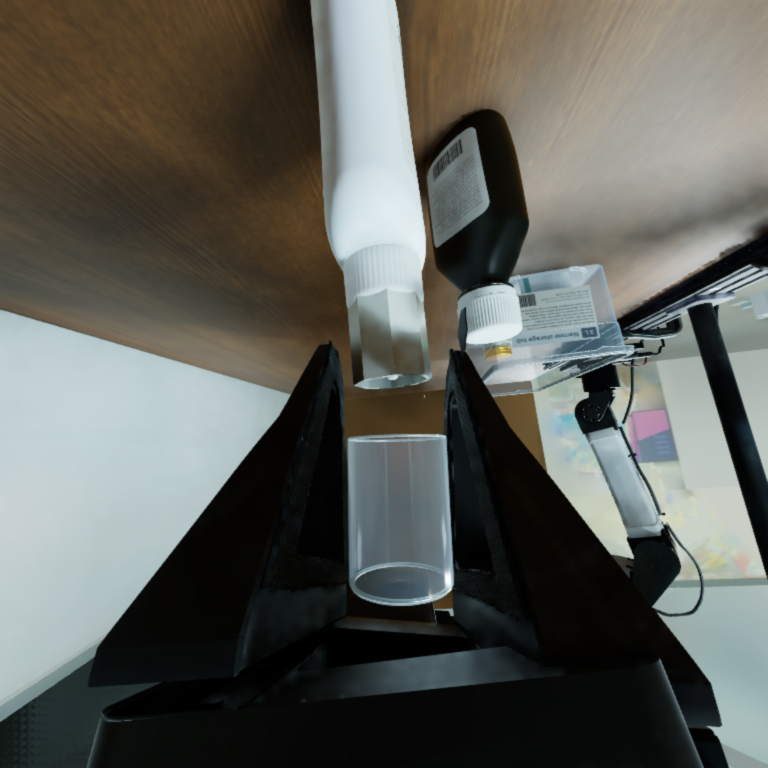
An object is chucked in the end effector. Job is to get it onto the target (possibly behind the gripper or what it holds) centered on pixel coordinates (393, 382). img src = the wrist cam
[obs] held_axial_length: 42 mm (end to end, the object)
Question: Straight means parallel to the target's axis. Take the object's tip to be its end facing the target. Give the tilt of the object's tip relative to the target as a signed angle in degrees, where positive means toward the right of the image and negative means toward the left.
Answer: +4°
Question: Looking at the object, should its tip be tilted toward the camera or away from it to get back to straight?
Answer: toward
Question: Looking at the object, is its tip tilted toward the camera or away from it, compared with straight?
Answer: away
